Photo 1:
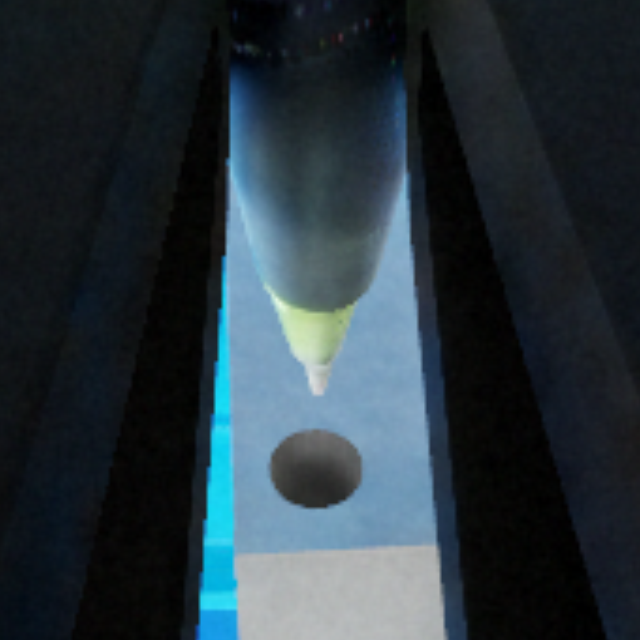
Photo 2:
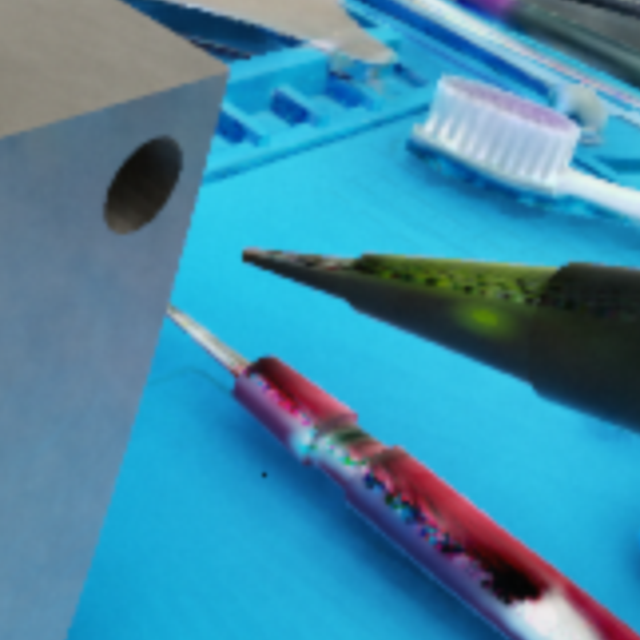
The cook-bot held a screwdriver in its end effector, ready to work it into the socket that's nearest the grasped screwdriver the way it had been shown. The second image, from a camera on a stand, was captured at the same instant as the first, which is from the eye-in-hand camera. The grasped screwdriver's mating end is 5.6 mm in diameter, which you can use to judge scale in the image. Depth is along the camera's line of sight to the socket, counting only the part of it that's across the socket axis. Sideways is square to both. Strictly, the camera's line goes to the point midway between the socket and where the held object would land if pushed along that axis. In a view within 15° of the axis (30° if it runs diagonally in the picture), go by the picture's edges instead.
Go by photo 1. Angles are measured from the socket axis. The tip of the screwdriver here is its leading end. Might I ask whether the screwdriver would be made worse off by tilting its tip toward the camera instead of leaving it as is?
No
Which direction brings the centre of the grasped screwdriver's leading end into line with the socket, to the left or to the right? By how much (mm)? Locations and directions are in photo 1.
0.3 mm left
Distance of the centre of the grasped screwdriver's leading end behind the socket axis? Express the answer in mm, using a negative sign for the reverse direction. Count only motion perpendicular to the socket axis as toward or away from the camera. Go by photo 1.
-0.4
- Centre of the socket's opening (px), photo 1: (315, 468)
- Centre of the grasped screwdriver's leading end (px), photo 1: (318, 388)
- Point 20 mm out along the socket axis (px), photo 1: (314, 318)
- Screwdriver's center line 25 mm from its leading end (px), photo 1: (317, 268)
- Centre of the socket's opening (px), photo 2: (143, 185)
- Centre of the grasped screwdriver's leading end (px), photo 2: (245, 254)
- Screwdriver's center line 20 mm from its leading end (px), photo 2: (464, 308)
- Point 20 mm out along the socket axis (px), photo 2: (328, 316)
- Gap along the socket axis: 11.5 mm
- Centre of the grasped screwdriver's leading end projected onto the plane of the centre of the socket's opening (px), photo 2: (142, 182)
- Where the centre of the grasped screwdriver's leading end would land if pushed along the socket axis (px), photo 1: (319, 471)
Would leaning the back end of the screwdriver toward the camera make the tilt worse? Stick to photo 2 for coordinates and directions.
Yes
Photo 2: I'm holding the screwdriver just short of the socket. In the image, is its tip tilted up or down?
Down
